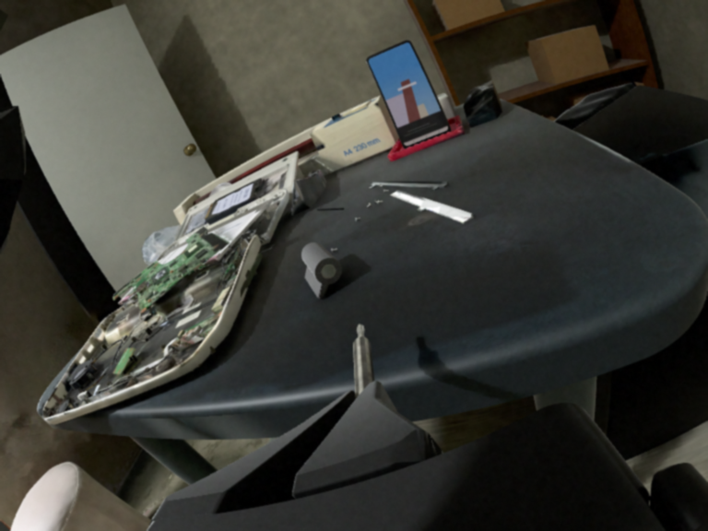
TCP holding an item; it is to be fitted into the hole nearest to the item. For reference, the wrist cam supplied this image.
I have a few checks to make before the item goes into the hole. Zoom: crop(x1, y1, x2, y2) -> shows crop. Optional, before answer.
crop(280, 220, 420, 360)
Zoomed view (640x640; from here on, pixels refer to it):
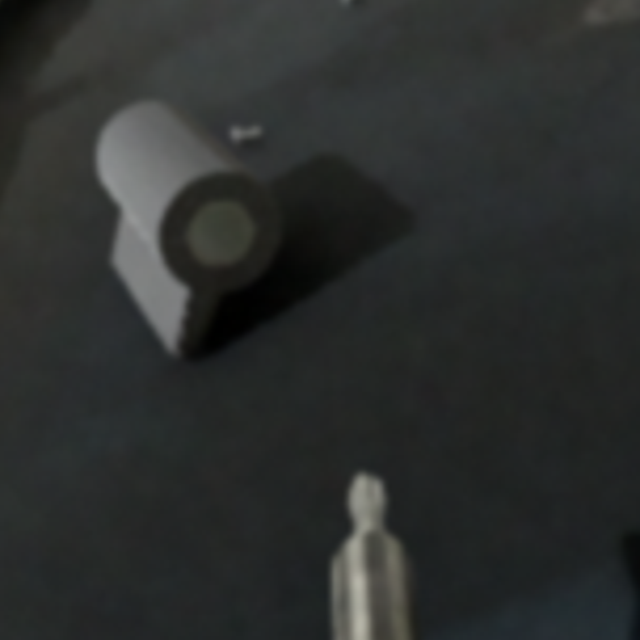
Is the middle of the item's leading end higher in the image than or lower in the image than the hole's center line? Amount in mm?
Higher, 3.0 mm
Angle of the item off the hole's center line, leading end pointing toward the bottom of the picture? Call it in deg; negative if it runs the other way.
-5
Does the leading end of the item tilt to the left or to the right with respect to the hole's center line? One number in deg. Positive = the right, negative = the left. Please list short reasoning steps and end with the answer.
Leading end at [365, 478]
20 mm back along its center line: [374, 597]
If it were straight, that would be at [442, 574]
The difference has a component of 64.3 px to the left
At about 10.91 px/mm, that's 64.3 / 10.91 = 5.9 mm
Its rear end leans asin(5.9 / 20) = 17° that way, so its leading end points to the right
Answer: 17
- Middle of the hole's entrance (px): [220, 233]
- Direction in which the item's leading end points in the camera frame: [-0.03, -0.38, 0.93]
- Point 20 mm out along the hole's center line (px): [258, 276]
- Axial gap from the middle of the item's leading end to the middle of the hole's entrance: 88.1 mm
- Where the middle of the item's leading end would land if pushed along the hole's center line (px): [159, 220]
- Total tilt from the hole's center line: 18°
